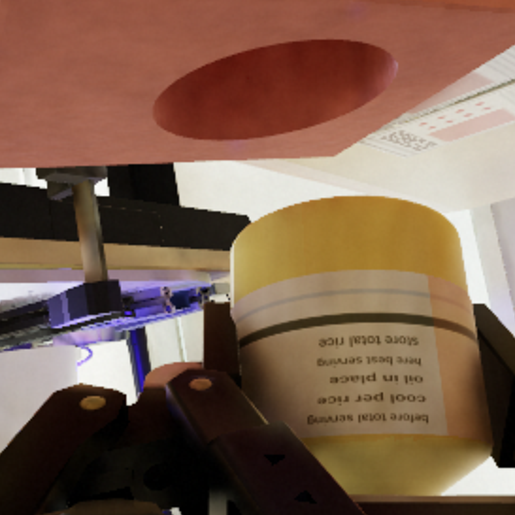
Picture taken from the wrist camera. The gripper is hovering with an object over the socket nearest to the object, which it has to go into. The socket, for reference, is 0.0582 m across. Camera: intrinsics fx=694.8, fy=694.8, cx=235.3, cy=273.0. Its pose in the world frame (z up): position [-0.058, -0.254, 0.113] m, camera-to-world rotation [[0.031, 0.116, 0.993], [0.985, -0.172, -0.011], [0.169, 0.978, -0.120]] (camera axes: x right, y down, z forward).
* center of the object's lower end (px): [341, 242]
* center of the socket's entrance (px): [274, 97]
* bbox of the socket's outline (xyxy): [152, 39, 397, 140]
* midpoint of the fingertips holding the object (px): [341, 335]
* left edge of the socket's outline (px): [156, 124]
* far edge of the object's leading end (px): [343, 282]
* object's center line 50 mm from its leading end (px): [358, 451]
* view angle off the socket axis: 70°
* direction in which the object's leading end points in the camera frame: [-0.01, -0.92, 0.39]
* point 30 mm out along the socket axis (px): [297, 220]
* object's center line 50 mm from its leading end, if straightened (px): [381, 449]
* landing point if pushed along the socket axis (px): [315, 104]
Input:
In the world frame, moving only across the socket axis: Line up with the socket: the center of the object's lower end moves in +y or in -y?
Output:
-y
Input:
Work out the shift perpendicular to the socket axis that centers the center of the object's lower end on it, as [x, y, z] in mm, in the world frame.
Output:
[-9.7, -10.6, 0.0]
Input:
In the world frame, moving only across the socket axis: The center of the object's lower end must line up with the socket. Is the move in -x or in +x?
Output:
-x
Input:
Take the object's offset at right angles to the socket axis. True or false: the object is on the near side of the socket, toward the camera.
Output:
False
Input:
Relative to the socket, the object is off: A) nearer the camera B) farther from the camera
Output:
B
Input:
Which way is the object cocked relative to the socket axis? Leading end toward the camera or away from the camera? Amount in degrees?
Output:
away, 17°
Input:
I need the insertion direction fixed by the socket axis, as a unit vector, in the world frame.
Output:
[0.00, 0.00, -1.00]
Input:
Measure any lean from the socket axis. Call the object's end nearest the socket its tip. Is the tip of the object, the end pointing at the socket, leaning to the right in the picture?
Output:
Yes
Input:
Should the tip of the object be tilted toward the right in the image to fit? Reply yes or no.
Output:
no
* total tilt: 18°
